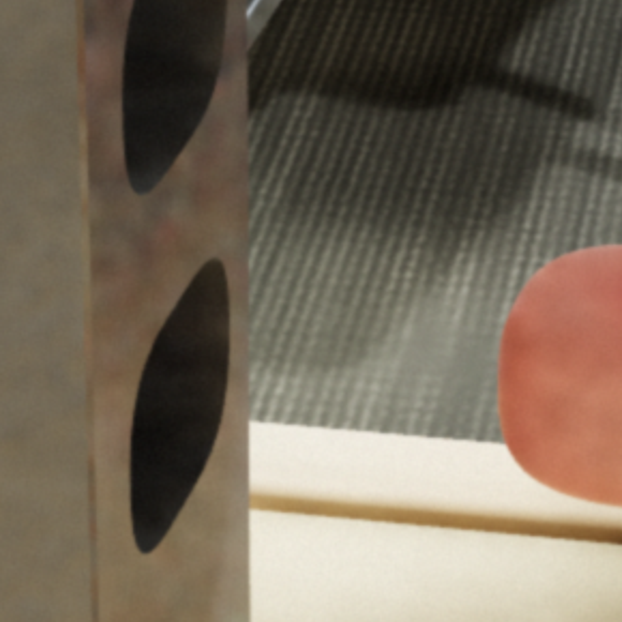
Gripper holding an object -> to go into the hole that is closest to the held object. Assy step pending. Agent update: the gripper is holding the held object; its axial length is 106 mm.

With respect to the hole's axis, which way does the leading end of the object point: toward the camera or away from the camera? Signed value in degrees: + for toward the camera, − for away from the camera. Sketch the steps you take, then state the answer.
If it were straight, the object would be seen about 80° from end-on
It's seen about 80° from end-on
Its rear end leans 80 - 80 = 0°
=> 0
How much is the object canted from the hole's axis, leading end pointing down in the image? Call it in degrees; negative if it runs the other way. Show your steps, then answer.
Leading end at [502, 359]
10 mm back along its center line: [598, 369]
If it were straight, that would be at [598, 369]
The difference has a component of 0.5 px up in the image
At about 9.72 px/mm, that's 0.5 / 9.72 = 0.1 mm
Its rear end leans asin(0.1 / 10) = 1° that way, so its leading end points down in the image
=> 1
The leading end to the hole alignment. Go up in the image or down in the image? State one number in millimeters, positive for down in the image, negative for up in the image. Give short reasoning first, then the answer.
Leading end at [502, 359], hole at [181, 403]
Gap along the axis ≈ 35.0 mm
Pushed straight in, it lands at [177, 323]
Its miss has a component of 79.4 px up in the image
Scale that way ≈ 9.34 px/mm
Offset = 79.4 / 9.34 = 8.5 mm
=> 8.5
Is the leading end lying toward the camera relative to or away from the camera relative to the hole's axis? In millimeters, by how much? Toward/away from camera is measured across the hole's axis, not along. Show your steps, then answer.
Leading end at [502, 359], hole at [181, 403]
Gap along the axis ≈ 35.0 mm
Pushed straight in, it lands at [177, 323]
Its miss has a component of 13.6 px toward the camera
Scale that way ≈ 2.32 px/mm
Offset = 13.6 / 2.32 = 5.9 mm
=> toward, 5.9 mm
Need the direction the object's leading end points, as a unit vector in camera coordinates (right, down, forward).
[-0.95, -0.11, 0.30]
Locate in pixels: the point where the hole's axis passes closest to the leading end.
[502, 441]
